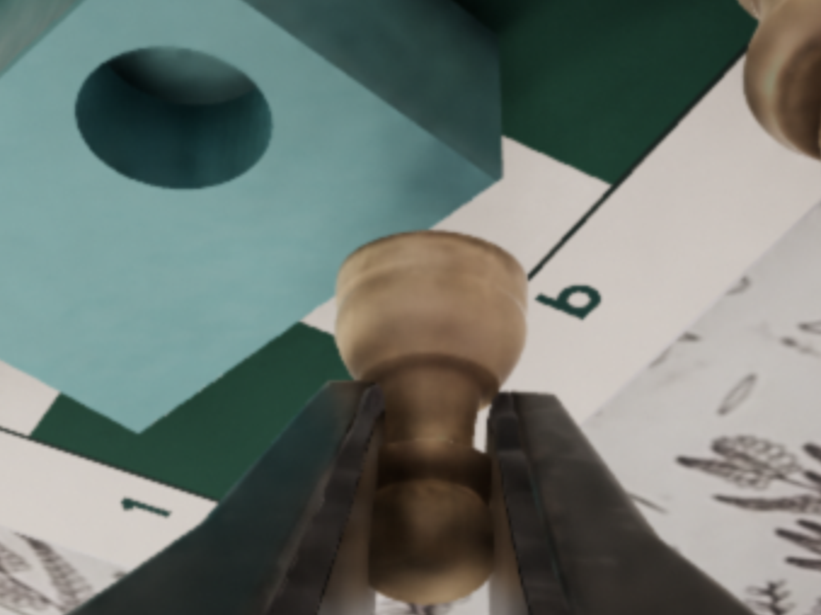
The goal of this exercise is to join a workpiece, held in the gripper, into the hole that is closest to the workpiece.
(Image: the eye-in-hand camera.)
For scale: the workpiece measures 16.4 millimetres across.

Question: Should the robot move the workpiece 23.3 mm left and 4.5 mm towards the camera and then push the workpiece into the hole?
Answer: No. Swing the workpiece's tail end 9.6° towards the camera, pivoting on its leading end. Then make that move, and guide it straight in.
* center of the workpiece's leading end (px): [432, 280]
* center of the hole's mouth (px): [174, 120]
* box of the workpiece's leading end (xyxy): [336, 227, 528, 329]
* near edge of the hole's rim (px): [175, 46]
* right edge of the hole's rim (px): [272, 128]
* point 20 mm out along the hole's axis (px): [146, 293]
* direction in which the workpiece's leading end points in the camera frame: [0.01, -0.80, 0.60]
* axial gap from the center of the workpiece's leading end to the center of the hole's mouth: 12.5 mm
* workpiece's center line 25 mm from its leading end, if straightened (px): [430, 530]
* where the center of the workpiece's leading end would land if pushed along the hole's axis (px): [432, 177]
